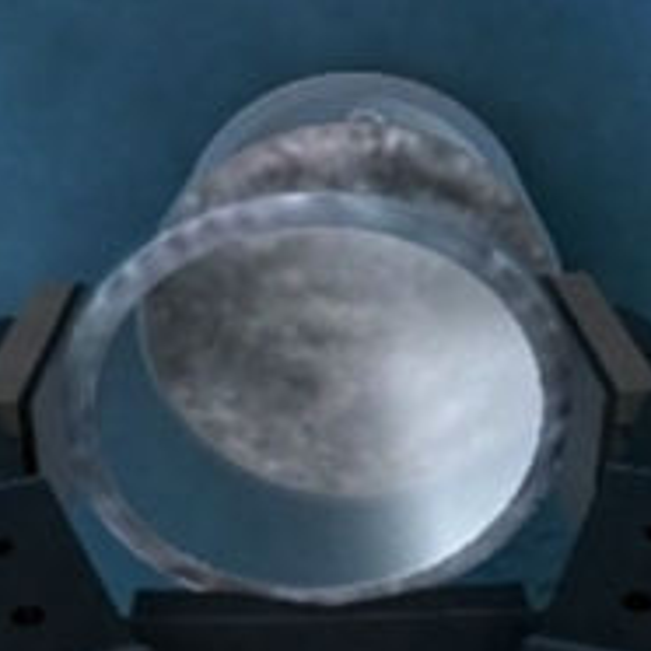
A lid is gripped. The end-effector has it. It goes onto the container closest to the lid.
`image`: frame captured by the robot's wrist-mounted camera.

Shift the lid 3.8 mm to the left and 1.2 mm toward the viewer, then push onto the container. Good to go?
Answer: Not yet. That move goes the wrong way. Tilt the lid's rear end 4 degrees to the left and 4 degrees toward the viewer, pivoting on its leading end. Move the lid 3.8 mm to the right and 1.2 mm toward the viewer. Then push it straight on.

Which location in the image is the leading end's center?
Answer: (315, 401)

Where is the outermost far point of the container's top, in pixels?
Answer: (336, 500)

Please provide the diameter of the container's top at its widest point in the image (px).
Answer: 428

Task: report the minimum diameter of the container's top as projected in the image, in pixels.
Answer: 382

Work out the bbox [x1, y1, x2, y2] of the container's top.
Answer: [138, 116, 566, 501]

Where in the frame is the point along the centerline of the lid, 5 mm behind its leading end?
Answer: (316, 425)

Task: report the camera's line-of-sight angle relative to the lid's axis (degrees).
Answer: 35

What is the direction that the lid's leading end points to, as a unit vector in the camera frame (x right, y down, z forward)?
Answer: [0.04, -0.34, 0.94]

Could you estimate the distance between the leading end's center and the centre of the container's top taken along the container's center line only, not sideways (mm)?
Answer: 19.4

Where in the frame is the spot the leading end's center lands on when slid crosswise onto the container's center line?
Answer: (347, 395)

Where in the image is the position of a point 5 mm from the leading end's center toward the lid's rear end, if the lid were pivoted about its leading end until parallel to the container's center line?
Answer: (313, 423)

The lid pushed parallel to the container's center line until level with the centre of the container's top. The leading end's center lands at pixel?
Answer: (322, 329)
